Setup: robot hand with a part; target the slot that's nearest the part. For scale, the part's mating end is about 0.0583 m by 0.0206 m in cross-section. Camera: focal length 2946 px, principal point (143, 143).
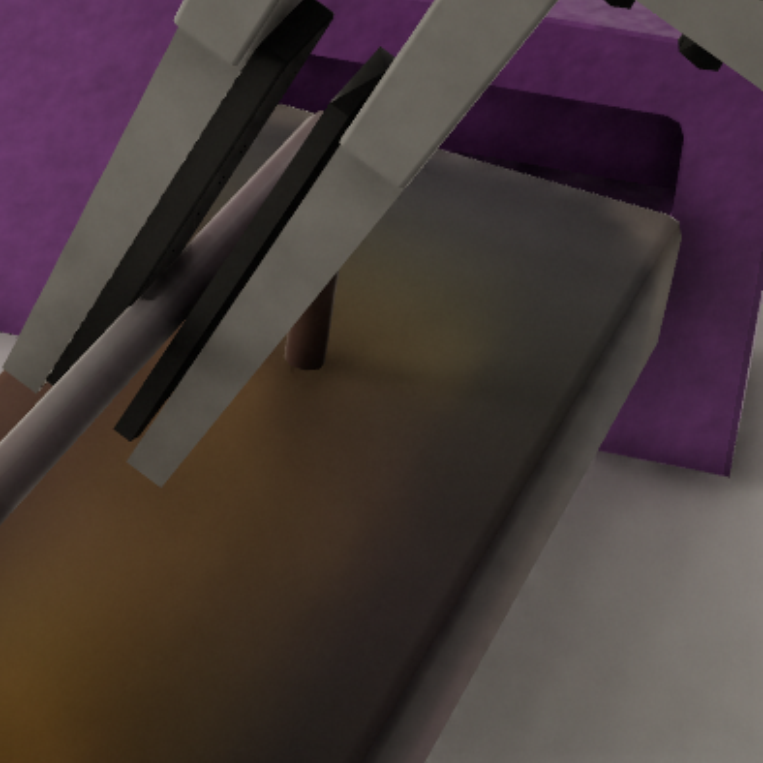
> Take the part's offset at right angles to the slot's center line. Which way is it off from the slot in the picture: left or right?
Right
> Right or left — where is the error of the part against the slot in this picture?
Right
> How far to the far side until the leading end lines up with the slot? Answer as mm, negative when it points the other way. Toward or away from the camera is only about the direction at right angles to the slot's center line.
-6.1
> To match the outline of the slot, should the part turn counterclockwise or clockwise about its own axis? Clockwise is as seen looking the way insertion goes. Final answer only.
counterclockwise
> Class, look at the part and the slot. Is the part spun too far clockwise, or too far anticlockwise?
clockwise
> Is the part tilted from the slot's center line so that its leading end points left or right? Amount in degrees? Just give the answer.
right, 8 degrees
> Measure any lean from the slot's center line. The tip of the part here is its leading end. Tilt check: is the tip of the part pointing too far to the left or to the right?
right
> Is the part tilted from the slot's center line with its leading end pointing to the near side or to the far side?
far side
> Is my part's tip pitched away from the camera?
Yes.
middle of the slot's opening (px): (447, 153)
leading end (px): (461, 220)
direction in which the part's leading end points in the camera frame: [0.38, -0.36, 0.85]
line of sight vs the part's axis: 28 degrees
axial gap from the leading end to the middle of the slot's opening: 4.9 mm
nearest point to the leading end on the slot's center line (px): (440, 172)
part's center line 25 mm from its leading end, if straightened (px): (423, 323)
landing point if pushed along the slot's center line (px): (467, 201)
